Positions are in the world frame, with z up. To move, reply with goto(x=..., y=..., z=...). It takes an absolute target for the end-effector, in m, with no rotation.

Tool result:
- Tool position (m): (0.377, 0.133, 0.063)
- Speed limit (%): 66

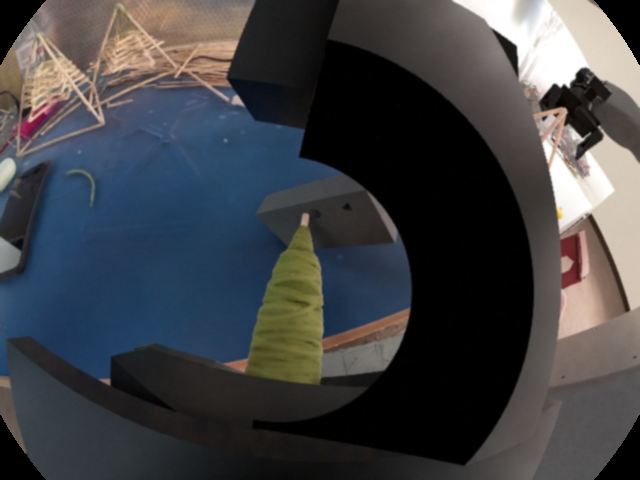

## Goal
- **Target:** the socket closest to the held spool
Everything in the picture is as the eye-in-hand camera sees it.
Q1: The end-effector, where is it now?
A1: (0.377, 0.133, 0.063)
